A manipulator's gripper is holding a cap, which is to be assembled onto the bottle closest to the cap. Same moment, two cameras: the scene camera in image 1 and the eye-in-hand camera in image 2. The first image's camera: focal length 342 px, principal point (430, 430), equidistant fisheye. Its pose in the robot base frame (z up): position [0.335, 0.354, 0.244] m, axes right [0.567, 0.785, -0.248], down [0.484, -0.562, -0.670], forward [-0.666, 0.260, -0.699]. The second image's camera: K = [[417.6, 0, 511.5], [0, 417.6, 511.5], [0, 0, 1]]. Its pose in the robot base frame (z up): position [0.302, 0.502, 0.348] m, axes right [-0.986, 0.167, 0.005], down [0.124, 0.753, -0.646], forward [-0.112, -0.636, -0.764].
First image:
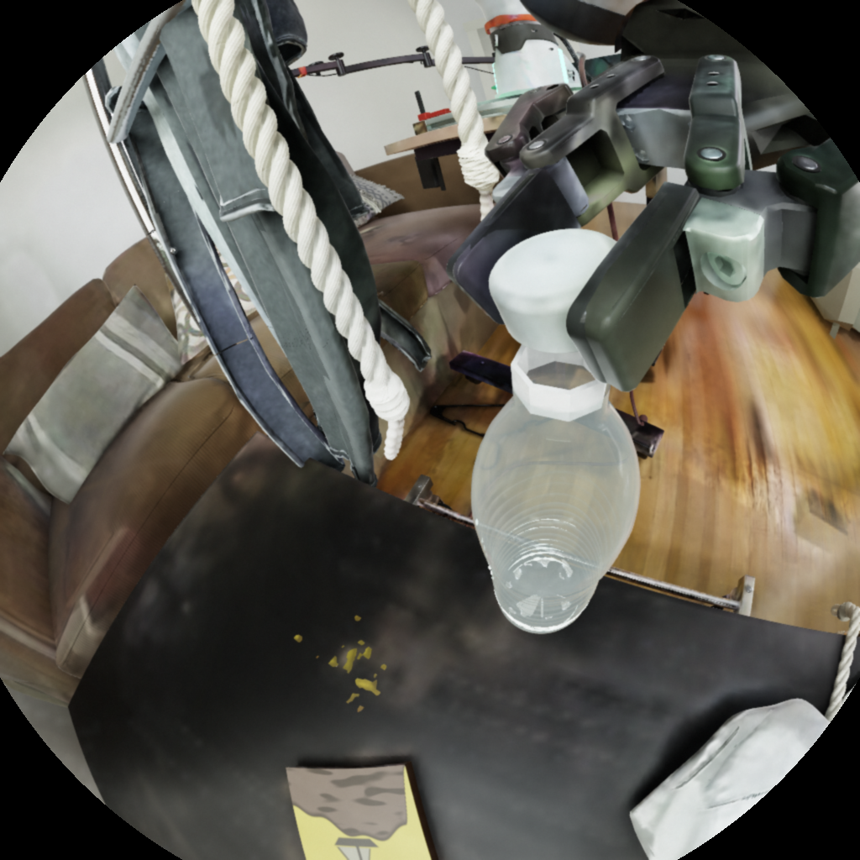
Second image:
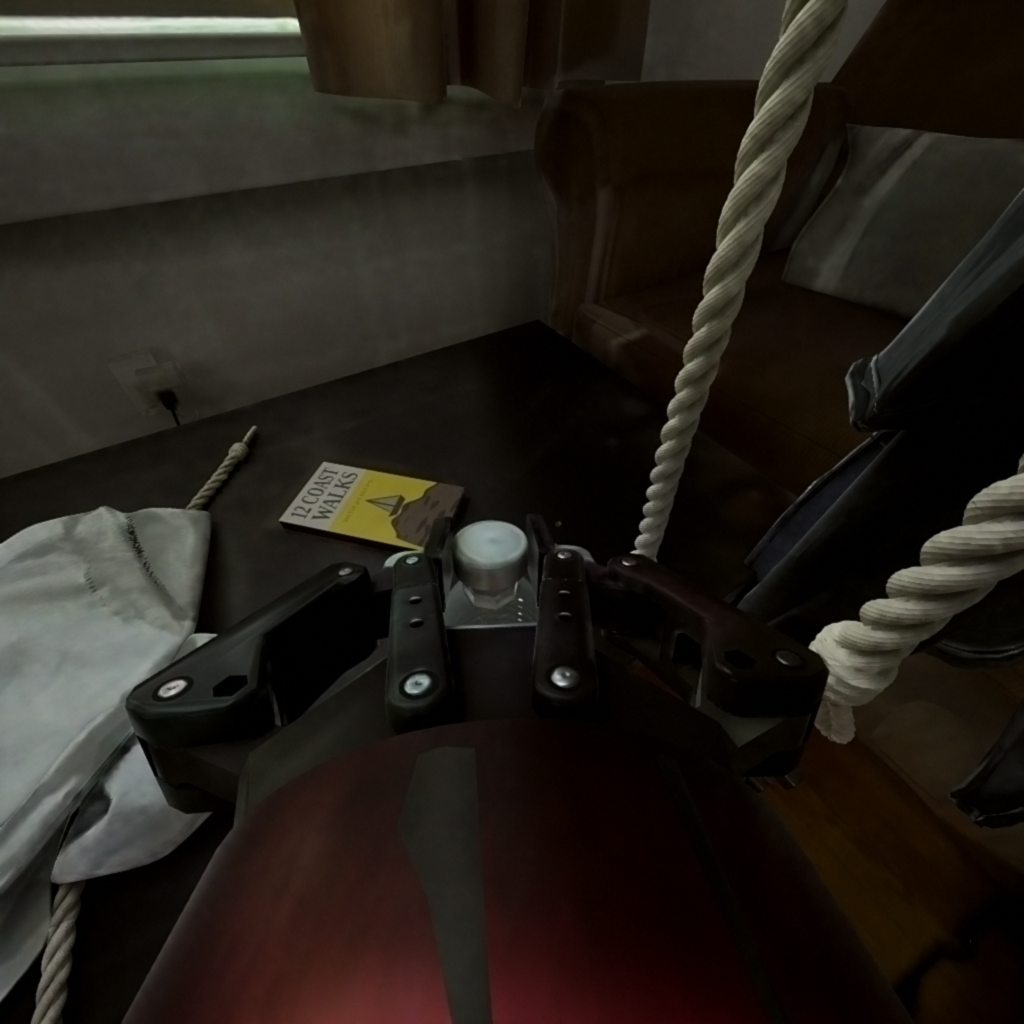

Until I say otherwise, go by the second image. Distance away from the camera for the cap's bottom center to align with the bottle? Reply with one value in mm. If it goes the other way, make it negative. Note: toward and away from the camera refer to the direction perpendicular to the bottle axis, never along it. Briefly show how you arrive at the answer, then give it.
The second image: bottom at (490, 564), bottle at (490, 575)
The first image: bottom at (567, 305), bottle at (561, 359)
Let g be the gap along the axis, d the offset away from the second image's camera, and s the offset to the right in the second image
s ≈ 0.3 mm
In the second image it looks 4.2 mm out along the axis: 0.53 g + 0.85 d = 4.2
In the first image it looks 12.1 mm out along the axis: 0.8 g - 0.44 d + 0.4 s = 12.1
Solving: g = 13.2 mm, d = -3.3 mm
Answer: 3.3

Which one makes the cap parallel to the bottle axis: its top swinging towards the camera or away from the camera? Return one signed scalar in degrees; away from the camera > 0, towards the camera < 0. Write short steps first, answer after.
If it were straight, the cap would be seen about 33° from end-on
It's seen about 49° from end-on
Its top leans 49 - 33 = 16° away from the camera, so its bottom points towards the camera
Answer: -16

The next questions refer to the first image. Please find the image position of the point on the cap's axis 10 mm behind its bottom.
(557, 268)

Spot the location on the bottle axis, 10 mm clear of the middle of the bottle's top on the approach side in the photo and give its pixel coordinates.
(560, 323)

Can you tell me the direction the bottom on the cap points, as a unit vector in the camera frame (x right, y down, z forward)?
[0.47, 0.51, 0.72]

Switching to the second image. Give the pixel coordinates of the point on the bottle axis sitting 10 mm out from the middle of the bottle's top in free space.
(489, 562)

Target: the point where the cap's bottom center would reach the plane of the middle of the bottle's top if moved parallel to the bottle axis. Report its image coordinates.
(491, 581)

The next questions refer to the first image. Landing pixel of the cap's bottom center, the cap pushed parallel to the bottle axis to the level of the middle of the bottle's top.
(568, 353)

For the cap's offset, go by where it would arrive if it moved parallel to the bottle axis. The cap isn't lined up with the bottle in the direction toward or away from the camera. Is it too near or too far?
Too far
